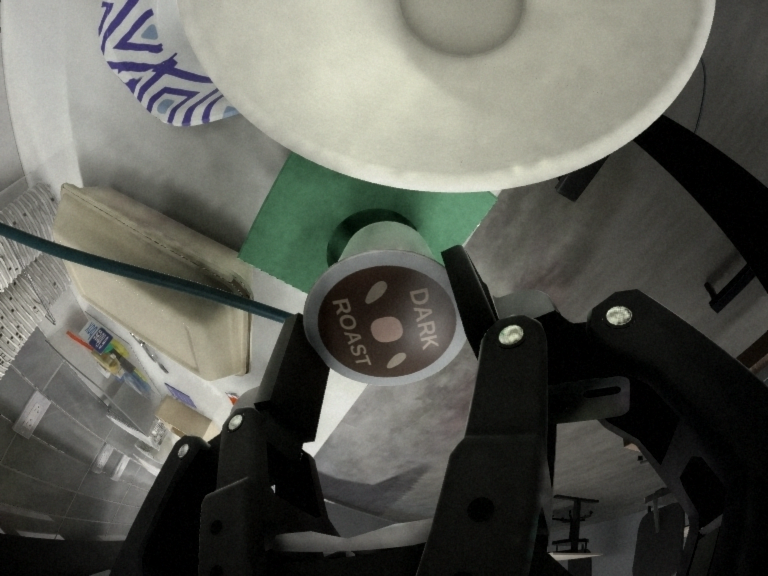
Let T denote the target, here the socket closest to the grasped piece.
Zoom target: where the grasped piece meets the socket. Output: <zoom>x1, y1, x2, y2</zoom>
<zoom>280, 160, 500, 380</zoom>
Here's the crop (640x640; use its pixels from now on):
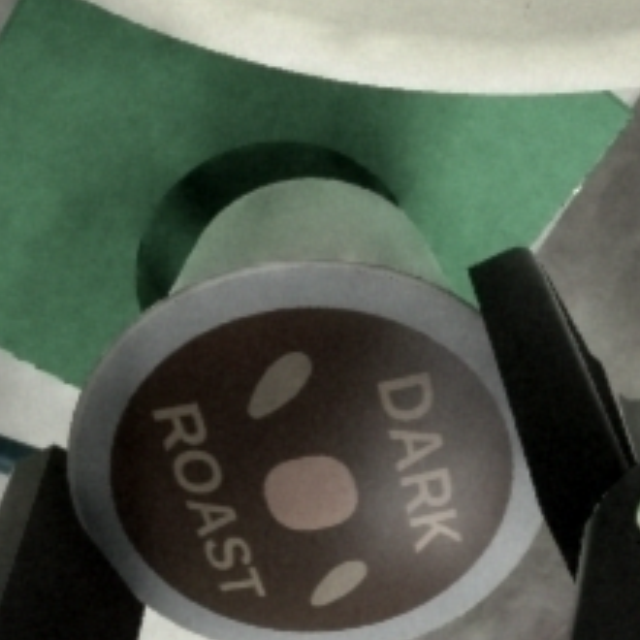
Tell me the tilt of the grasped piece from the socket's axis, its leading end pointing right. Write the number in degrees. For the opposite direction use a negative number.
6
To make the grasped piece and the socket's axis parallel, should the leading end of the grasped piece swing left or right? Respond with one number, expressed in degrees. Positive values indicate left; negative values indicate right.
6
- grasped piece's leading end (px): [311, 299]
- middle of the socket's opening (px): [276, 277]
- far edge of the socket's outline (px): [302, 396]
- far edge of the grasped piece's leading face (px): [332, 407]
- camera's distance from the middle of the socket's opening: 14.6 cm
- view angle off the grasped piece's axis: 26°
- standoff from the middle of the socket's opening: 0.83 cm
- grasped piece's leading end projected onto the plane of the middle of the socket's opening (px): [305, 276]
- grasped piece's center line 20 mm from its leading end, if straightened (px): [327, 368]
